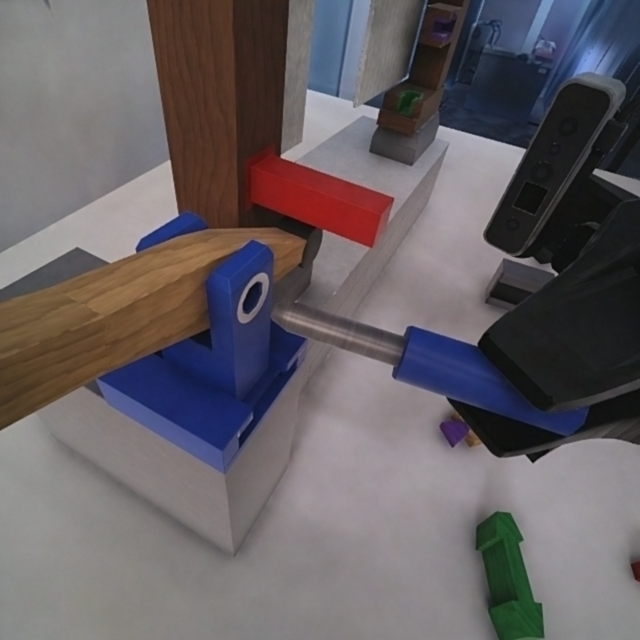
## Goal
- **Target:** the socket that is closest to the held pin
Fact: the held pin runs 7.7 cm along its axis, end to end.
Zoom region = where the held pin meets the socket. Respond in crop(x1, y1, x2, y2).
crop(190, 230, 370, 410)
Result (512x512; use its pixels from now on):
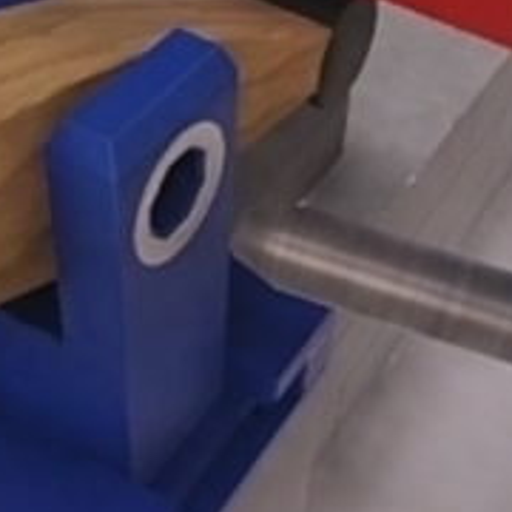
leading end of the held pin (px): (238, 230)
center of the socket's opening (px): (180, 193)
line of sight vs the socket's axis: 66.7 degrees
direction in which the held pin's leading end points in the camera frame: [-0.95, -0.30, 0.09]
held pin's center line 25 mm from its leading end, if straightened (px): (484, 349)
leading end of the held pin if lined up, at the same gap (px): (252, 227)

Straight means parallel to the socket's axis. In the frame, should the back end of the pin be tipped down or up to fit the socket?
down

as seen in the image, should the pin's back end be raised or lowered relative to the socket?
it should be lowered.

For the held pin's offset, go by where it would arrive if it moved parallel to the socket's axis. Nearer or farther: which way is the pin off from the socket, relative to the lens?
Nearer

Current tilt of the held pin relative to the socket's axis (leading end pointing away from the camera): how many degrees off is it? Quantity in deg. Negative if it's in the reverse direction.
-7.6

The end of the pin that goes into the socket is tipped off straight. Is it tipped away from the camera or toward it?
toward

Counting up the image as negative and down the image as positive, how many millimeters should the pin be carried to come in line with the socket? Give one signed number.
-1 mm
